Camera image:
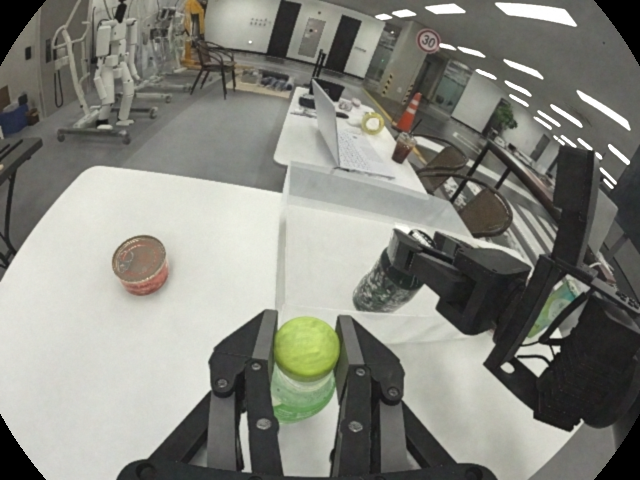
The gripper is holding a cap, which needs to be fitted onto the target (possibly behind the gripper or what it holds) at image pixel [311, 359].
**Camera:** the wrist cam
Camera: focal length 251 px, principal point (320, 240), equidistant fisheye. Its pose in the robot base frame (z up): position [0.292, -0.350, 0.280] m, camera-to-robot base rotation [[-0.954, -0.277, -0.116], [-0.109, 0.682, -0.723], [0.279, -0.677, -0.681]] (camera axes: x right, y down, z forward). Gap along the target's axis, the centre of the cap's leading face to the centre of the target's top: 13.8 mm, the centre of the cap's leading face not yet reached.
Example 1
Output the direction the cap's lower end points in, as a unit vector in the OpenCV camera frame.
[-0.10, 0.71, 0.70]
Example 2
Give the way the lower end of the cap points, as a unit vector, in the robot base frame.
[-0.18, -0.01, -0.98]
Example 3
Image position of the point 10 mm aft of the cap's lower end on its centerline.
(306, 345)
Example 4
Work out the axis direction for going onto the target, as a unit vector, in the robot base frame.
[0.00, 0.00, -1.00]
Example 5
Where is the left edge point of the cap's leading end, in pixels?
(273, 350)
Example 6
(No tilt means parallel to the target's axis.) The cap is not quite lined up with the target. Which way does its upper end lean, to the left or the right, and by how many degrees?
To the left, 10°
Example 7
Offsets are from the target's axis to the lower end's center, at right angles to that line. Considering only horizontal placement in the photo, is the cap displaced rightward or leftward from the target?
It's displaced leftward.
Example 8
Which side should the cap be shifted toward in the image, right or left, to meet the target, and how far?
Right, 7 mm
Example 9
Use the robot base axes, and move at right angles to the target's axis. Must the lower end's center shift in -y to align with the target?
Yes
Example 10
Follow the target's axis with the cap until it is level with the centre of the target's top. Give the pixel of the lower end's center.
(299, 360)
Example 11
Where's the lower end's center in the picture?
(305, 352)
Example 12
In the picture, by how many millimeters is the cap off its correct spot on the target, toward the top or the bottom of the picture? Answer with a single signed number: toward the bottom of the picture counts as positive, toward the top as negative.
+1 mm
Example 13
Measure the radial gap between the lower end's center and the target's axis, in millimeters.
7 mm
